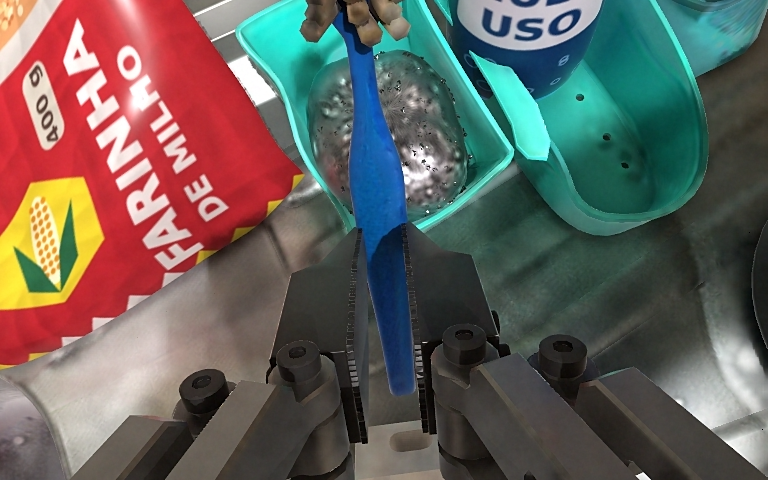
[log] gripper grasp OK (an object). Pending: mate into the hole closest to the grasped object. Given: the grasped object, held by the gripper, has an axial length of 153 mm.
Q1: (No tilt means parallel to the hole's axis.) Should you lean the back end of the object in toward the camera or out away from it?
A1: away

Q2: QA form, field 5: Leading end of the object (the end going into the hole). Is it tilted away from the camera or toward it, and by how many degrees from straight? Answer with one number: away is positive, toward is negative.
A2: 27°

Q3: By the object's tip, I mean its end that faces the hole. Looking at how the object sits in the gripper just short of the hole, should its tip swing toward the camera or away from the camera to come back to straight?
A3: Its tip should swing 27° toward the camera.
